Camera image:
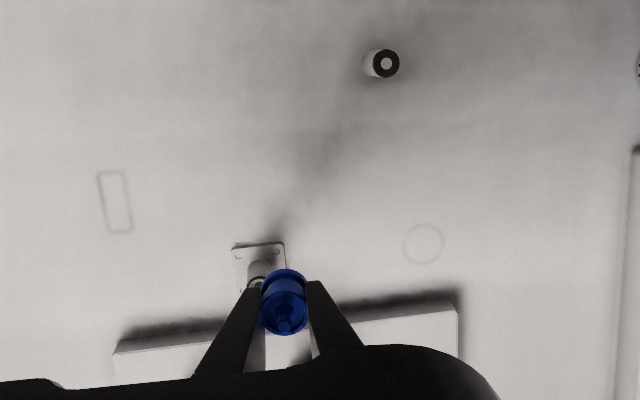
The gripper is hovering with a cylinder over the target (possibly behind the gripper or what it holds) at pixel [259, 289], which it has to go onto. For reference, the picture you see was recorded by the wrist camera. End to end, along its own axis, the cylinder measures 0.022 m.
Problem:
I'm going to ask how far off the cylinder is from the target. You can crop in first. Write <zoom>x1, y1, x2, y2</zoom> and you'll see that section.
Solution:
<zoom>220, 220, 360, 360</zoom>
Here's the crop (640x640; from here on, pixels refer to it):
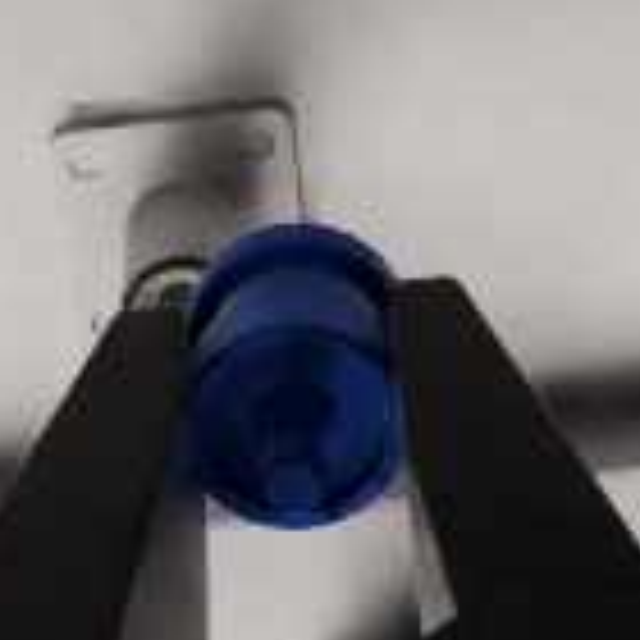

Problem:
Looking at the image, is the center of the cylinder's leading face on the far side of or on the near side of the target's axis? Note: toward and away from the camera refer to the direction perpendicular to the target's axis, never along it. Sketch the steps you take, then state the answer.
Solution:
Leading end at (298, 324), target at (182, 318)
Gap along the axis ≈ 6.5 mm
Pushed straight on, it lands at (294, 284)
Its miss has a component of 26.8 px to the near side
Scale that way ≈ 13.82 px/mm
Offset = 26.8 / 13.82 = 1.9 mm
Answer: Near side

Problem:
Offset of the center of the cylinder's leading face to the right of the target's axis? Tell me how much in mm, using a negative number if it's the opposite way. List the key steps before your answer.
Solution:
Leading end at (298, 324), target at (182, 318)
Gap along the axis ≈ 6.5 mm
Pushed straight on, it lands at (294, 284)
Its miss has a component of 113.6 px right
Scale that way ≈ 14.98 px/mm
Offset = 113.6 / 14.98 = 7.6 mm
Answer: 7.6

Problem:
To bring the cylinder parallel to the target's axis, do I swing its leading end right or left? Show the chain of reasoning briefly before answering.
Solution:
Leading end at (298, 324)
20 mm back along its center line: (294, 471)
If it were straight, that would be at (314, 471)
The difference has a component of 20.3 px left
At about 17.72 px/mm, that's 20.3 / 17.72 = 1.1 mm
Its back end leans asin(1.1 / 20) = 3° that way, so its leading end points right
Answer: Left

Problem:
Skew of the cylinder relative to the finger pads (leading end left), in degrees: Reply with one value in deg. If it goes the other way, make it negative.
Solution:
0

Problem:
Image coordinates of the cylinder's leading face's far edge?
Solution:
(303, 427)

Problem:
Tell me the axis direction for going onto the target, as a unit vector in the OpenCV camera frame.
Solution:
[-0.11, -0.25, 0.96]

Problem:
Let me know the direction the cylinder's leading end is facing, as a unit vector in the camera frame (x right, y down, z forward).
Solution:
[-0.05, -0.25, 0.97]

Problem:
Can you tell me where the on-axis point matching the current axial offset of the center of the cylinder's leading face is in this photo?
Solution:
(182, 360)
